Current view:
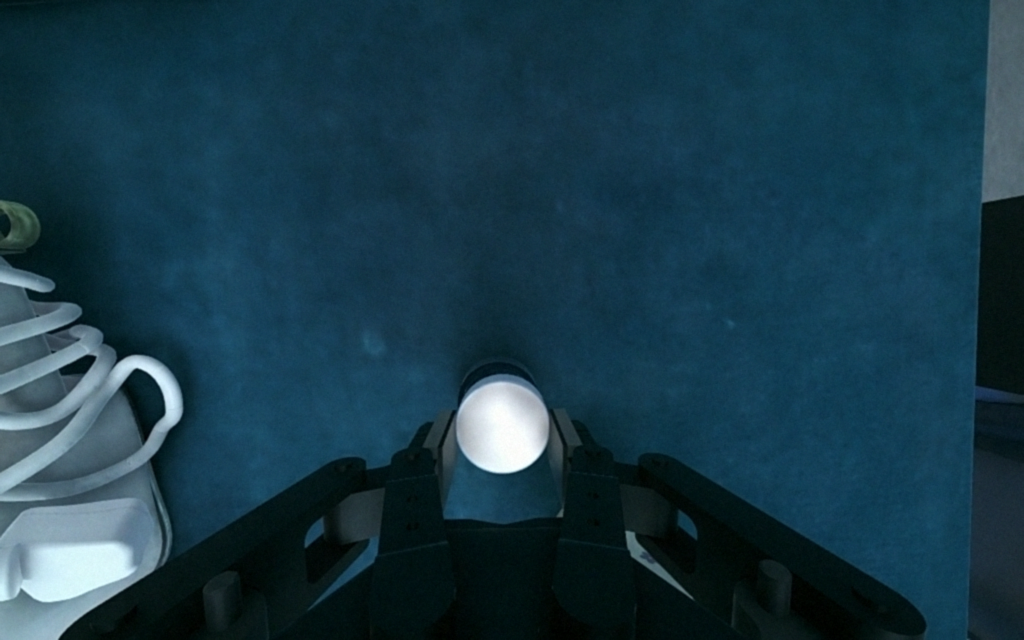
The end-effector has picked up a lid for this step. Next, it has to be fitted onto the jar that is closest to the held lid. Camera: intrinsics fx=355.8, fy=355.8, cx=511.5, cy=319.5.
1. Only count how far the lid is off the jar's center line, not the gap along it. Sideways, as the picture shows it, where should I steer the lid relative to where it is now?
Further left
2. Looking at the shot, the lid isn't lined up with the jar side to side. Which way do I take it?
Left
